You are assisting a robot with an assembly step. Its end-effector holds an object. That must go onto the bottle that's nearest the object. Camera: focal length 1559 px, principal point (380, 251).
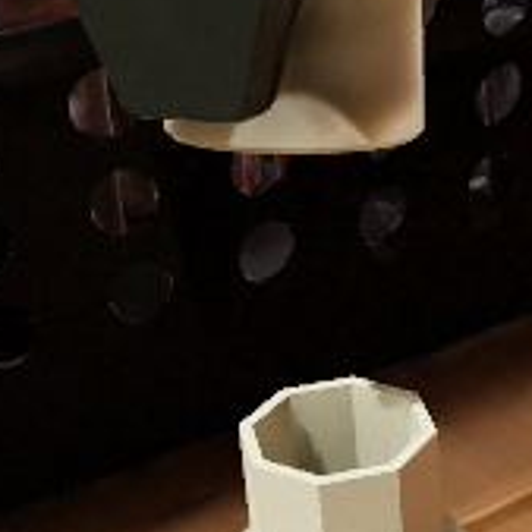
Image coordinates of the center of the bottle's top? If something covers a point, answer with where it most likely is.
(337, 427)
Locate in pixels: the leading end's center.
(295, 137)
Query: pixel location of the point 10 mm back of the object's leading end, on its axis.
(294, 41)
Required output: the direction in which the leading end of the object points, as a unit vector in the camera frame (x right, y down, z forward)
[0.00, 0.98, 0.20]
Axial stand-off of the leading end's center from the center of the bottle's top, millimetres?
34 mm
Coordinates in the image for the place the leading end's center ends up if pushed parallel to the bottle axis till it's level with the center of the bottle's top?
(320, 412)
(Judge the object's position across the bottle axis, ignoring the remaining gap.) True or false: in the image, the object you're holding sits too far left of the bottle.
True
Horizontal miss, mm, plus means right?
-2 mm
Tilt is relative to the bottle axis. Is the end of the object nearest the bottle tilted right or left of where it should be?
left
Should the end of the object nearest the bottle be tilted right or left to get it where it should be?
right
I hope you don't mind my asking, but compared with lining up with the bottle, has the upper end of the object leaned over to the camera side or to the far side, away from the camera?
Far side
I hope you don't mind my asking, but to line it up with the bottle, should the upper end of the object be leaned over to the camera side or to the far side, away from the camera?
Camera side
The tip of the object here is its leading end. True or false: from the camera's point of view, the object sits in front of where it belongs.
False
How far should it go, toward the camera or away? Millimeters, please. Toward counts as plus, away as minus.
+4 mm
